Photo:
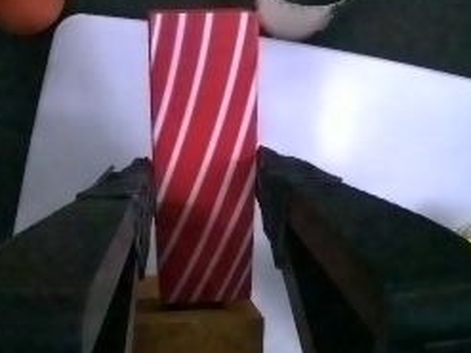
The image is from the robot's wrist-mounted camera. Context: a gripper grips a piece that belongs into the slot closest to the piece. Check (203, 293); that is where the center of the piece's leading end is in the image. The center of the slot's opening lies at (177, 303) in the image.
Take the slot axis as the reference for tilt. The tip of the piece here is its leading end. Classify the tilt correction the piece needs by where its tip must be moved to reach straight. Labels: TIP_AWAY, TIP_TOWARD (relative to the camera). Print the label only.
TIP_TOWARD

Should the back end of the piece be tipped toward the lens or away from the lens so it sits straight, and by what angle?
Away from the lens, 13°

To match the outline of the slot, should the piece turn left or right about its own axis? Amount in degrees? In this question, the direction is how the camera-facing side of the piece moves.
right, 1°

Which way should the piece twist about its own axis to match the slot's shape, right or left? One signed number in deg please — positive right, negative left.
1

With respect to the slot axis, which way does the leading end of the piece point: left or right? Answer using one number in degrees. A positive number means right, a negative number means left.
0

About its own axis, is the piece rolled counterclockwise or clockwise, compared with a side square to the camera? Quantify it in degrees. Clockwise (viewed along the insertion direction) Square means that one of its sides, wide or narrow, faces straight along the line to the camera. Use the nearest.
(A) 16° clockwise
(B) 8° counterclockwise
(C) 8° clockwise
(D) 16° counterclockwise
B
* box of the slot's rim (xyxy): [130, 294, 226, 313]
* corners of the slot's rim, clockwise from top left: (130, 298), (218, 294), (226, 308), (132, 313)
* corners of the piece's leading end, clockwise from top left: (157, 286), (244, 280), (251, 300), (159, 307)
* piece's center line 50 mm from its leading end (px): (203, 117)
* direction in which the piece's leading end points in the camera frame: [0.01, 0.90, 0.43]
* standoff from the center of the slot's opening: 0.0048 m
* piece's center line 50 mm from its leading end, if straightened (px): (203, 110)
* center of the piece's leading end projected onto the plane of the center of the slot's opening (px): (203, 309)
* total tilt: 13°
